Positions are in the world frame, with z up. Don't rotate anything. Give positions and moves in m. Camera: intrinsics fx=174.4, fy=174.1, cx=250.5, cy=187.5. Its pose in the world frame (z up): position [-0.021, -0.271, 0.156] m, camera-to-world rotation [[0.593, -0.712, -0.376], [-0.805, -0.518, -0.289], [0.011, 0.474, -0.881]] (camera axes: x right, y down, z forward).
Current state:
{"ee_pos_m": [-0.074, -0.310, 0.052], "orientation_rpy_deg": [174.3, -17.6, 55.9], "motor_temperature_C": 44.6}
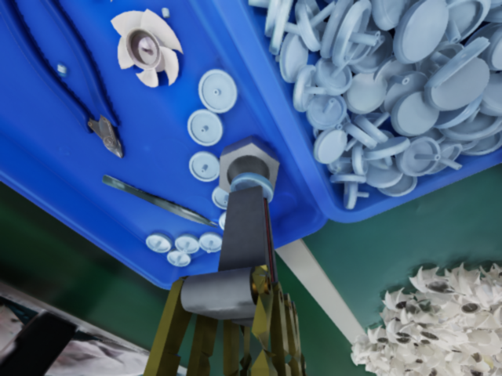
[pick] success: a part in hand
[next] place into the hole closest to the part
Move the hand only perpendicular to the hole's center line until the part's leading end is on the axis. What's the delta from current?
[-0.003, 0.002, 0.000]
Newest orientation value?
[174.3, -17.6, 55.9]
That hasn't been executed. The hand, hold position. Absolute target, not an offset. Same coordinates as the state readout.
[-0.074, -0.310, 0.052]
